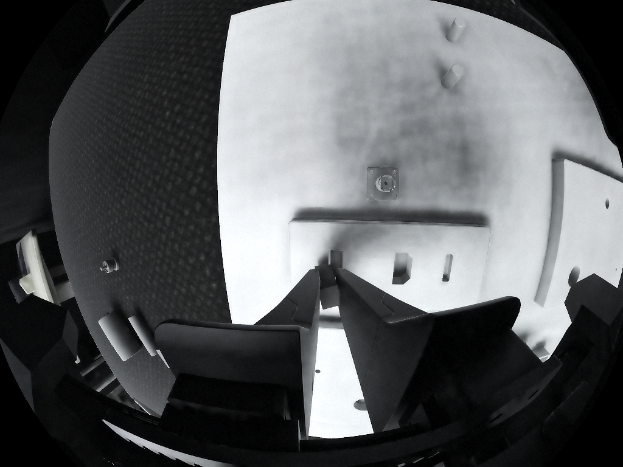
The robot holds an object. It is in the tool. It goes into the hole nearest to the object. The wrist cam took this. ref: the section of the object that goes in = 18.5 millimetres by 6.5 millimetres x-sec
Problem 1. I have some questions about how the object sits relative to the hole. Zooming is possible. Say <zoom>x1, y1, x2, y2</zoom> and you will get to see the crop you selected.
<zoom>270, 220, 370, 320</zoom>
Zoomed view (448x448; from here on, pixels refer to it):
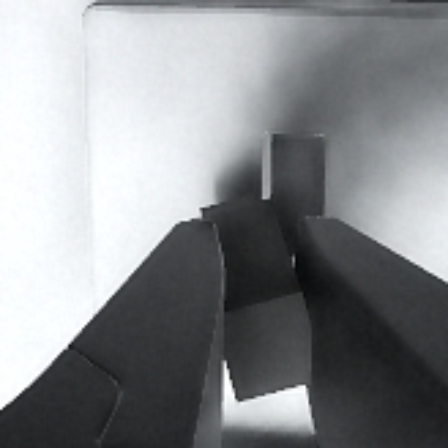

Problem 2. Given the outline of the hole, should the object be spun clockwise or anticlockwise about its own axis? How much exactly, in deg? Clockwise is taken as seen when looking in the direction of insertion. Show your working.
Across its leading end, its midline runs from (218, 279) to (270, 265)
Matched to the hole, that would run from (217, 272) to (270, 271)
So it's rolled about 15° anticlockwise
Answer: clockwise, 15°

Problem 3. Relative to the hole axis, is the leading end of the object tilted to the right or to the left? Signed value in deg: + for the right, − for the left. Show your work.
Leading end at (244, 272)
20 mm back along its center line: (262, 328)
If it were straight, that would be at (218, 345)
The difference has a component of 36.9 px to the right
At about 9.66 px/mm, that's 36.9 / 9.66 = 3.8 mm
Its rear end leans asin(3.8 / 20) = 11° that way, so its leading end points to the left
Answer: -11

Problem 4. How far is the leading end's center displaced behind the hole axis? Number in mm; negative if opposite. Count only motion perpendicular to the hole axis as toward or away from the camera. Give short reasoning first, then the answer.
Leading end at (244, 272), hole at (292, 212)
Gap along the axis ≈ 2.5 mm
Pushed straight in, it lands at (247, 264)
Its miss has a component of 63.4 px away from the viewer
Scale that way ≈ 7.56 px/mm
Offset = 63.4 / 7.56 = 8.4 mm
Answer: +8.4

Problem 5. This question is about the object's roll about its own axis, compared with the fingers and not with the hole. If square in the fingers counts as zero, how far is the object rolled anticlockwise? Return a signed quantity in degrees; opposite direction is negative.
+14

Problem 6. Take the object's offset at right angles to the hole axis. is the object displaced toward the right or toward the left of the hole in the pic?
toward the left

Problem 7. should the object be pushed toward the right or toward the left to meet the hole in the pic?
toward the right

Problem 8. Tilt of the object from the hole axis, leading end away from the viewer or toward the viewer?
away

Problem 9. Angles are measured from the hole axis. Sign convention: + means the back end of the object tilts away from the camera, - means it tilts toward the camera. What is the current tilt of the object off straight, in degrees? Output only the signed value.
-9
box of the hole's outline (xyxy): [260, 133, 325, 287]
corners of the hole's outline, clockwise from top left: (262, 133), (325, 135), (320, 287), (260, 284)
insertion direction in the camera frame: [0.19, -0.19, 0.96]
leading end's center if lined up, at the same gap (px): (290, 219)
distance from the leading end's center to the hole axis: 9.0 mm
